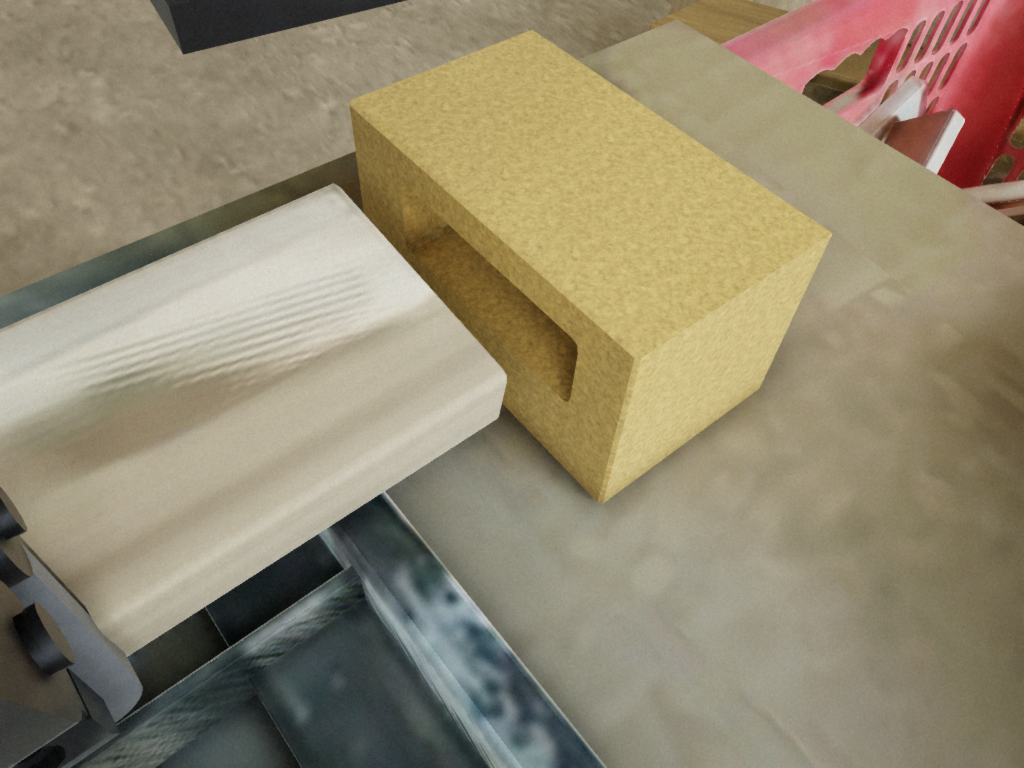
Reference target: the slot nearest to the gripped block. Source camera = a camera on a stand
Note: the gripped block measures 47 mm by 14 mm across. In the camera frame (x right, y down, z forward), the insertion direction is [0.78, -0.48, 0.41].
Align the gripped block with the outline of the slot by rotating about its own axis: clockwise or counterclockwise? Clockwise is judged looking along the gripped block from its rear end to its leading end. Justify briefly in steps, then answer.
Across its leading end, its midline runs from (336, 208) to (504, 399)
Matched to the slot, that would run from (338, 221) to (506, 388)
So it's rolled about 7° clockwise
So: counterclockwise
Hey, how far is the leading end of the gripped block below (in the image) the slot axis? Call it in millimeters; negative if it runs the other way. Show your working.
Leading end at (415, 298), slot at (481, 289)
Gap along the axis ≈ 13.6 mm
Pushed straight in, it lands at (481, 263)
Its miss has a component of 23.1 px up in the image
Scale that way ≈ 5.8 px/mm
Offset = 23.1 / 5.8 = 4.0 mm
So: -4.0
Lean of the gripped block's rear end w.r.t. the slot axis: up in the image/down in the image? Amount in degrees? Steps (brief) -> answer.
Leading end at (415, 298)
50 mm back along its center line: (119, 456)
If it were straight, that would be at (118, 454)
The difference has a component of 2.3 px down in the image
At about 7.31 px/mm, that's 2.3 / 7.31 = 0.3 mm
Its rear end leans asin(0.3 / 50) = 0° that way
So: 0°
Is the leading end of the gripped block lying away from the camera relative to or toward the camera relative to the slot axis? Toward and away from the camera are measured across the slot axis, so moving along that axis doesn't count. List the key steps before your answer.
Leading end at (415, 298), slot at (481, 289)
Gap along the axis ≈ 13.6 mm
Pushed straight in, it lands at (481, 263)
Its miss has a component of 11.7 px toward the camera
Scale that way ≈ 2.53 px/mm
Offset = 11.7 / 2.53 = 4.6 mm
So: toward
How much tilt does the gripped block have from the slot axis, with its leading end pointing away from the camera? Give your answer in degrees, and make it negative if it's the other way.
1
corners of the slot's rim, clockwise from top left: (400, 180), (579, 344), (569, 406), (405, 246)
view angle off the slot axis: 64°
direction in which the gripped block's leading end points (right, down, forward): [0.77, -0.48, 0.42]
